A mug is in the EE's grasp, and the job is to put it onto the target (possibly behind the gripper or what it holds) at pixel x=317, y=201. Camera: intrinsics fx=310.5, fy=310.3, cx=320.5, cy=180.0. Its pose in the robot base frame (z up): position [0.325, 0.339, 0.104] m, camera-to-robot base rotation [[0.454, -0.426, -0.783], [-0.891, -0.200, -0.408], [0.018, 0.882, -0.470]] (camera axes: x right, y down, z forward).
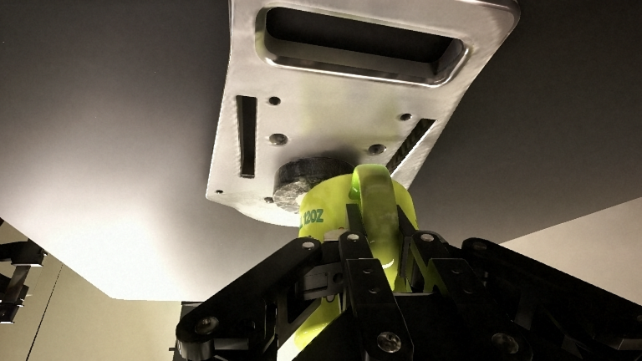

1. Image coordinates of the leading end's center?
(355, 210)

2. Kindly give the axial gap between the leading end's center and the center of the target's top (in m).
0.0113 m

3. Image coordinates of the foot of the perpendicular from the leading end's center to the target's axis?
(317, 214)

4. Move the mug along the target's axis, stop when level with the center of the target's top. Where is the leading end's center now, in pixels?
(354, 197)

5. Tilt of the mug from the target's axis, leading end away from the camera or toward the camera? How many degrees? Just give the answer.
Away, 14°

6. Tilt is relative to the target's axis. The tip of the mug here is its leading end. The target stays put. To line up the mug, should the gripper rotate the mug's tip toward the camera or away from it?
Rotate the tip 14° toward the camera.

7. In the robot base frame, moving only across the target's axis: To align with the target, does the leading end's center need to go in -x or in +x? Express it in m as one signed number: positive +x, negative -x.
-0.0189

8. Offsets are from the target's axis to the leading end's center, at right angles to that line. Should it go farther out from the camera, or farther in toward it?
Farther out from the camera, 4.6 mm.

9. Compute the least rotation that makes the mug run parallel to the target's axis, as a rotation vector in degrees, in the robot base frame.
[7, -12, 0]

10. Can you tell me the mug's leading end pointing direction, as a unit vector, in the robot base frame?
[-0.22, -0.13, -0.97]
